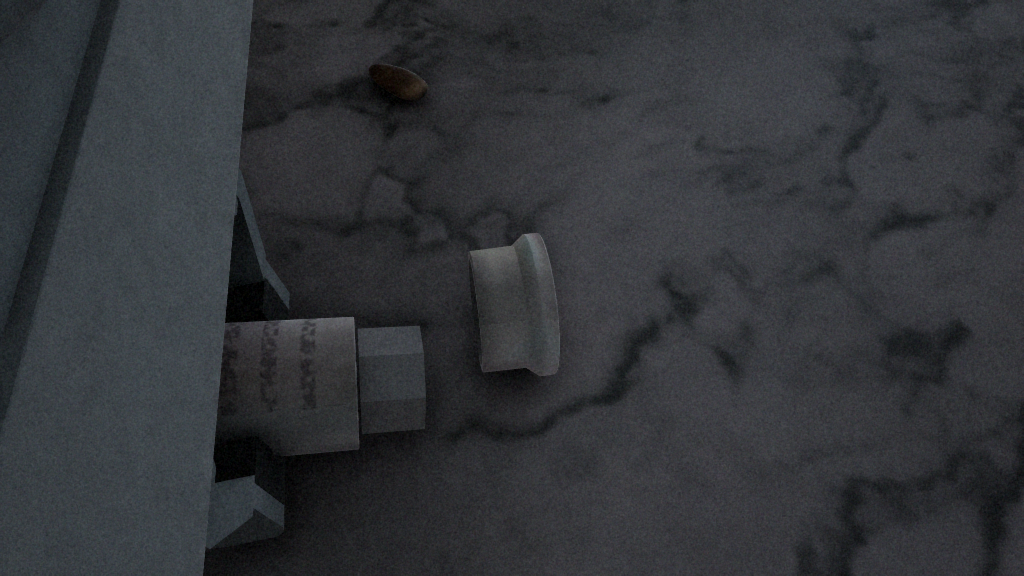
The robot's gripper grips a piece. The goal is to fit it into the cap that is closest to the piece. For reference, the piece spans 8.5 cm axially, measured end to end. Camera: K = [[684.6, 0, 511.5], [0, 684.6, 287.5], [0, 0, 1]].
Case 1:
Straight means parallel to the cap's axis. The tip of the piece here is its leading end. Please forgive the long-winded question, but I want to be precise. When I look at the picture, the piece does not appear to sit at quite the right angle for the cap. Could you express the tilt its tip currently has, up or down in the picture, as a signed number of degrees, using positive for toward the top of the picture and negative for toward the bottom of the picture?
-4°

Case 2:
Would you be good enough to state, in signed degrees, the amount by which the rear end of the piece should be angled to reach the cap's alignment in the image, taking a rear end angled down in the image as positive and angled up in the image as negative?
+4°

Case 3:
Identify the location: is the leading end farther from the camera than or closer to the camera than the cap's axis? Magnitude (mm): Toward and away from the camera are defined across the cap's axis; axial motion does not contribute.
Can't tell exactly from this view: probably between 17.0 mm closer and 2.0 mm closer. A closer look or another angle would help.

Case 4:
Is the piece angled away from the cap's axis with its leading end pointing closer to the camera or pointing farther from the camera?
Farther
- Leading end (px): (421, 377)
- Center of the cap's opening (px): (475, 311)
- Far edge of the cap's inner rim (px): (472, 314)
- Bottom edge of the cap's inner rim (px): (481, 365)
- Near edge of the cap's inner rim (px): (477, 309)
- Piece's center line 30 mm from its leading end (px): (279, 387)
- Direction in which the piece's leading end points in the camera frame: [0.97, -0.04, 0.22]
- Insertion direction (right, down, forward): [0.99, -0.11, 0.11]
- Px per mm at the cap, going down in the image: 4.2
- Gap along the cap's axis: 14.1 mm
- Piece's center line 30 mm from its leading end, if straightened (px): (283, 395)
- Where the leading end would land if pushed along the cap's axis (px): (483, 369)
